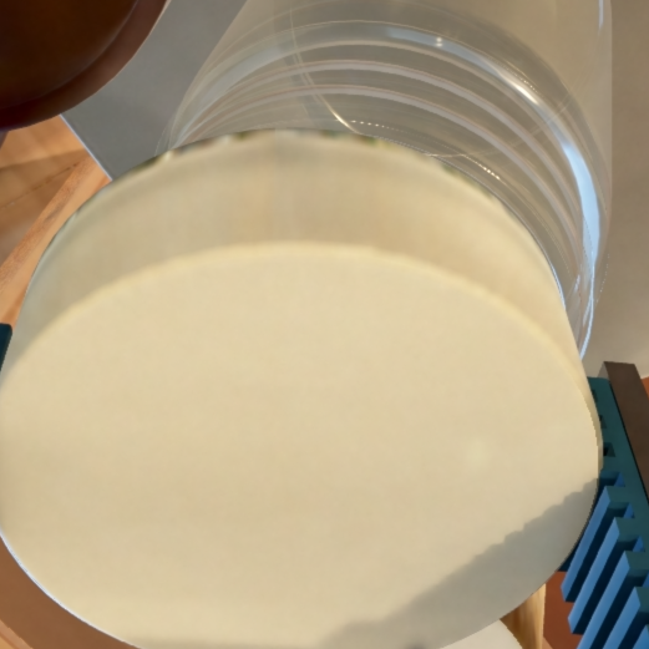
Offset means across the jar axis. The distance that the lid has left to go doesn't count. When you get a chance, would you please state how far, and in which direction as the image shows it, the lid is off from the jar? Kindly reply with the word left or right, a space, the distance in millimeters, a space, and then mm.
left 4.1 mm
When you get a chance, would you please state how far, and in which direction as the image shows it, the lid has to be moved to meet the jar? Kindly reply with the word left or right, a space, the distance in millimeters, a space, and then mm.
right 4.1 mm
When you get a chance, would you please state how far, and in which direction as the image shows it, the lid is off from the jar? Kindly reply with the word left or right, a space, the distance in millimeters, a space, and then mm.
left 4.1 mm
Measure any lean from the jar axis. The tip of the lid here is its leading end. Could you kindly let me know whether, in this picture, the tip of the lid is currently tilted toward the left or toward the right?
The tip is tilted toward the left.
